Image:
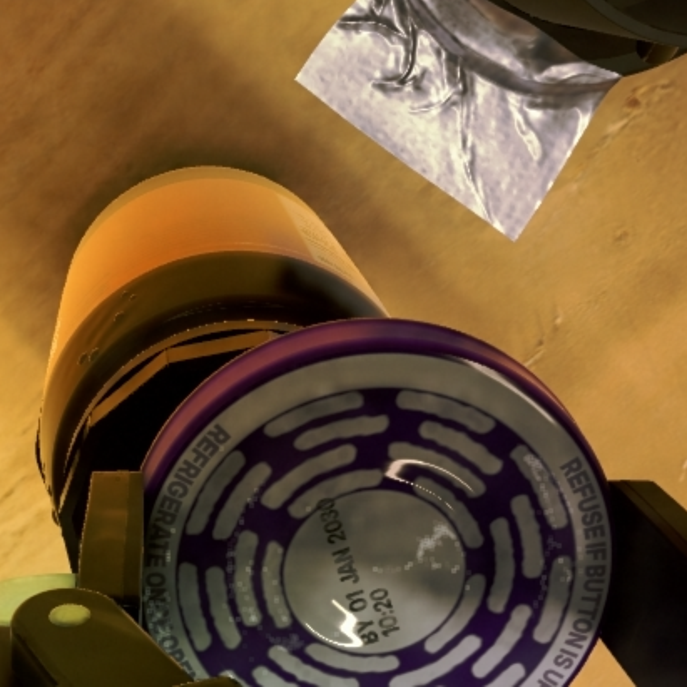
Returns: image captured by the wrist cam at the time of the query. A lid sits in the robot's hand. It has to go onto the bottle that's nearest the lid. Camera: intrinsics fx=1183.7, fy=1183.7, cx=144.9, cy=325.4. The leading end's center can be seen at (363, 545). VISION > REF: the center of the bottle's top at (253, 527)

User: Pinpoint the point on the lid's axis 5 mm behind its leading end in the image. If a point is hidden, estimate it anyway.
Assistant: (369, 562)
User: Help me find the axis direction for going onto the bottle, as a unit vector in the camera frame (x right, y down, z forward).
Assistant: [-0.01, -0.30, 0.96]
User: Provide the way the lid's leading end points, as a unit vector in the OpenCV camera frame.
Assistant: [0.00, -0.28, 0.96]
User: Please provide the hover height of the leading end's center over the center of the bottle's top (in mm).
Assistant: 16.1 mm
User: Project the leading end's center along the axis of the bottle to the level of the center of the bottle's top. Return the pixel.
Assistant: (343, 495)
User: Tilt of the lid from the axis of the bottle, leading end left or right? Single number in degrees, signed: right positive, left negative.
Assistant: 1
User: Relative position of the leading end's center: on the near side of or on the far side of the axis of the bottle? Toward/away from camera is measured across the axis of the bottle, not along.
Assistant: near side
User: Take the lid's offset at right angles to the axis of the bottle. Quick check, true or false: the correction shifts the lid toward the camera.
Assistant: False
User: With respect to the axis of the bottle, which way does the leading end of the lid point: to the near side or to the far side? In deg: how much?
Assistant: far side, 1°
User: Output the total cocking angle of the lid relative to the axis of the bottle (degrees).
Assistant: 1°
